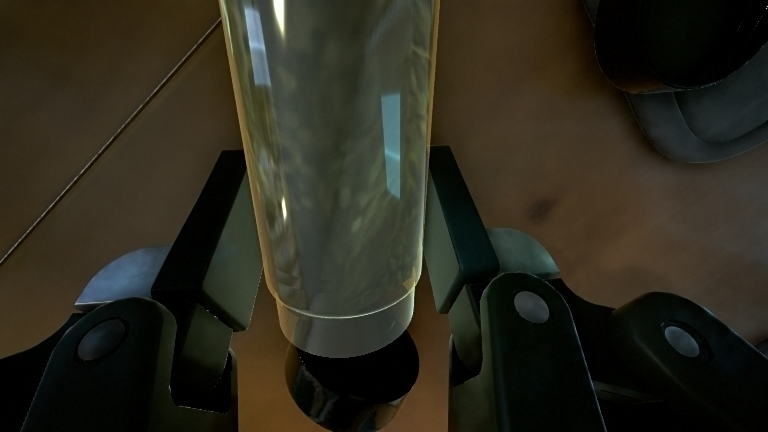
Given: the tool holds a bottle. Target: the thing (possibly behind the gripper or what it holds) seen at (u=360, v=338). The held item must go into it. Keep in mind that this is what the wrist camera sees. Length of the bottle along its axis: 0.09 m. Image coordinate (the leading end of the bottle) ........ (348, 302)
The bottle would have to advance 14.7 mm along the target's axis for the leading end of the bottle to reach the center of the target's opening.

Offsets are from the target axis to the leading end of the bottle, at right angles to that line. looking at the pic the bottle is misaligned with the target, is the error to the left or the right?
to the left
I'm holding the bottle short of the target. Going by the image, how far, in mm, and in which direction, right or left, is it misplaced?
8.1 mm, left
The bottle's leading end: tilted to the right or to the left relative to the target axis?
right
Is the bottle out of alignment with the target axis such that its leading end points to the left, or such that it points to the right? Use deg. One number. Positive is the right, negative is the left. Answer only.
+20
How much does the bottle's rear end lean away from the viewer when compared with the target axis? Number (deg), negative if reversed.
-7
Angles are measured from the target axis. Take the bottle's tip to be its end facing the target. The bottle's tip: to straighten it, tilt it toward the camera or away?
Toward, by 7°.
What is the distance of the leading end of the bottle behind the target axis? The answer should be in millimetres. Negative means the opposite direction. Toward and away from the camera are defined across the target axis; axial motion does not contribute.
-5.5
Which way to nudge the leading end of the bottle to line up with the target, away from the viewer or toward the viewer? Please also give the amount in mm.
away, 5.5 mm
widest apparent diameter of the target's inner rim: 126 px
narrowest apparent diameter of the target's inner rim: 91 px
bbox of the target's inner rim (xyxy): [299, 297, 416, 399]
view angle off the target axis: 49°
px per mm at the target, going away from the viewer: 2.1
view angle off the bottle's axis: 52°
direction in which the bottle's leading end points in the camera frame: [-0.01, 0.94, 0.35]
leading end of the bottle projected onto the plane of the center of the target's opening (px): (333, 339)
